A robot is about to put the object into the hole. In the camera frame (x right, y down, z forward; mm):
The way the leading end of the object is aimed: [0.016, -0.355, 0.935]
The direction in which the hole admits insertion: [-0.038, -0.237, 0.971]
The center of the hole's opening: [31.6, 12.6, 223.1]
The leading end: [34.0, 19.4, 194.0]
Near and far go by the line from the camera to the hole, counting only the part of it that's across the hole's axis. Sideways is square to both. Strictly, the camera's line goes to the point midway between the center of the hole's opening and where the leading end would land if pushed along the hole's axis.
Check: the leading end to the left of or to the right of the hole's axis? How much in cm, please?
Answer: 0.1 cm right
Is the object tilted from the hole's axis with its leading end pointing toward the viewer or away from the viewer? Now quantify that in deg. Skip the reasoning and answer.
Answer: 4 degrees toward
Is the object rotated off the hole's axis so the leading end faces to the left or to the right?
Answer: Right
